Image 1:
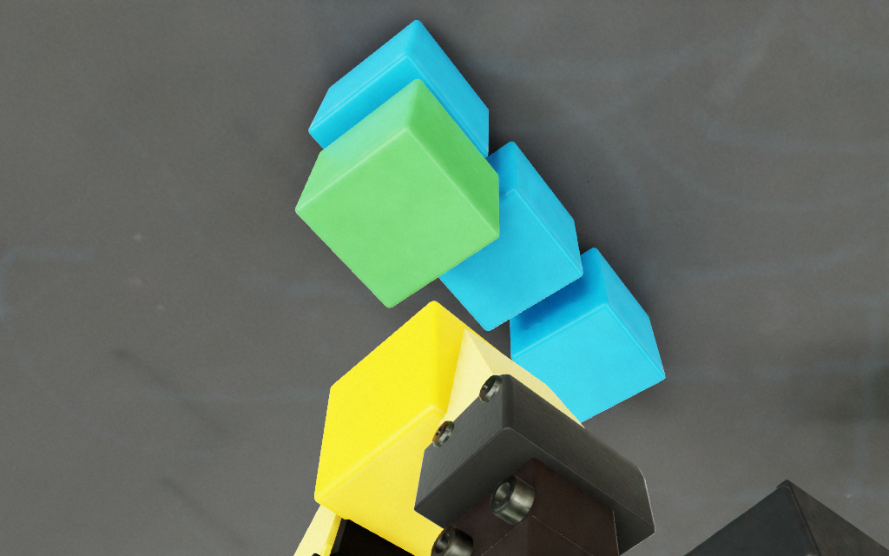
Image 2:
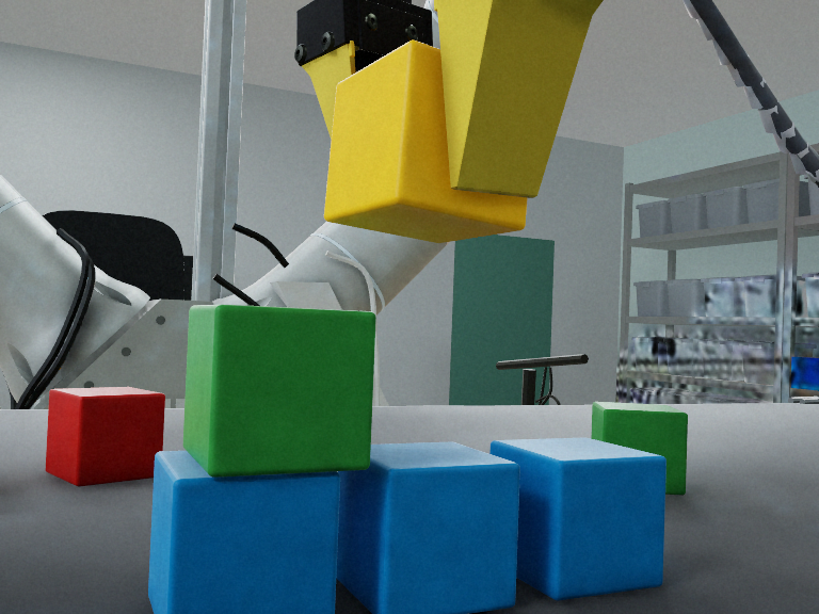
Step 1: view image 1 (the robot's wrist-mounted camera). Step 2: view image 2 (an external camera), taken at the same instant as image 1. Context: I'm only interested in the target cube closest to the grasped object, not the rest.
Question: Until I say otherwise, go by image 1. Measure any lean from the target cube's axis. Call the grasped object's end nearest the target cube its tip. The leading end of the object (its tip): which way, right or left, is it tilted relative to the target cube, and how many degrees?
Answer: Left, 3.5°

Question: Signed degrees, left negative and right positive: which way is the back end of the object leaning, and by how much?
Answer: +3.5°

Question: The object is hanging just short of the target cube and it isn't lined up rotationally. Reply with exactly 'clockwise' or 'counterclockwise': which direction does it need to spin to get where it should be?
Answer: clockwise

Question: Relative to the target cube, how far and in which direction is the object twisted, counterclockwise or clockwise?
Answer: It's twisted 7.9° counterclockwise.

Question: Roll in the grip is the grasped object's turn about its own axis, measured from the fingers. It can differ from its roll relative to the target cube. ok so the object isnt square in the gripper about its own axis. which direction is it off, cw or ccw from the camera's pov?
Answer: cw

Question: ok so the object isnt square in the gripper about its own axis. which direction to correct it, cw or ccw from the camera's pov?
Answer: ccw

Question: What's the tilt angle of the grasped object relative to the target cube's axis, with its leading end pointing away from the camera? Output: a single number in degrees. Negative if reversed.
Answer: -1.9

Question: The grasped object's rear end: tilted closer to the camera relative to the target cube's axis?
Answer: No
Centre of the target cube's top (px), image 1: (500, 264)
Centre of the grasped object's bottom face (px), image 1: (435, 384)
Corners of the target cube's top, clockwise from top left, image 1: (414, 252), (515, 186), (586, 276), (486, 335)
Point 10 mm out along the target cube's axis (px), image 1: (500, 286)
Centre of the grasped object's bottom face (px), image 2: (421, 226)
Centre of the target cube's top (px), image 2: (425, 453)
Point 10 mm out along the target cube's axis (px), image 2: (427, 407)
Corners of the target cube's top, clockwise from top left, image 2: (336, 444), (454, 440), (523, 463), (388, 469)
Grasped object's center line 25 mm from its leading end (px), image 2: (431, 105)
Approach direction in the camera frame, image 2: [-0.04, 1.00, -0.03]
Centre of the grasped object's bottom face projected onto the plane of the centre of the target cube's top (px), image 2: (412, 463)
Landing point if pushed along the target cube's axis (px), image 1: (446, 263)

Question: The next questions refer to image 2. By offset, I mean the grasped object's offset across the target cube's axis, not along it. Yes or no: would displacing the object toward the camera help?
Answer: No

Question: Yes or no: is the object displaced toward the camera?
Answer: Yes
